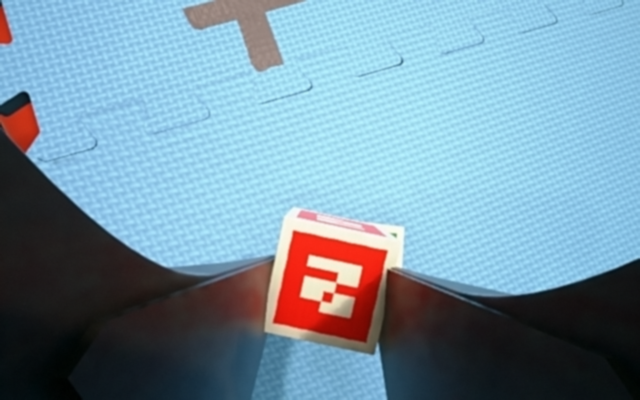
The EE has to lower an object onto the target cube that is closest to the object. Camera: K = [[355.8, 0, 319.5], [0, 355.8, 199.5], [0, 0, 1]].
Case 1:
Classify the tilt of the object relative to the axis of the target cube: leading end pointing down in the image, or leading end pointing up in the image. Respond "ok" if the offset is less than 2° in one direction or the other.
up
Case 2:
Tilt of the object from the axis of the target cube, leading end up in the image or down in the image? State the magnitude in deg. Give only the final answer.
up, 13.3°
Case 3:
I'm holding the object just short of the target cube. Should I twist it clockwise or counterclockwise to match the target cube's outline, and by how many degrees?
Counterclockwise, 5.7 degrees.
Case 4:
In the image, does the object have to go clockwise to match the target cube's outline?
No.
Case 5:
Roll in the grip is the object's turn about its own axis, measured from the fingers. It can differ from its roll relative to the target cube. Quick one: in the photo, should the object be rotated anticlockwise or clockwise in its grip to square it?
It should be rotated anticlockwise in its grip.
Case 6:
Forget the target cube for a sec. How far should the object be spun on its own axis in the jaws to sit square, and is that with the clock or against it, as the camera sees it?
8.1 degrees against the clock
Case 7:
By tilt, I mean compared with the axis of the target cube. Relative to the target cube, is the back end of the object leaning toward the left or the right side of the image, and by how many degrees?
Toward the left side, 8.7 degrees
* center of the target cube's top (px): (366, 260)
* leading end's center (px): (327, 260)
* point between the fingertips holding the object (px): (323, 270)
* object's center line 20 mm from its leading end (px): (328, 274)
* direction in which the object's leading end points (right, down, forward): [0.00, -0.06, 1.00]
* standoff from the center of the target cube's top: 20.0 mm
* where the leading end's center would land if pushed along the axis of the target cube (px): (319, 260)
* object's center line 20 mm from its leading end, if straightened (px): (338, 259)
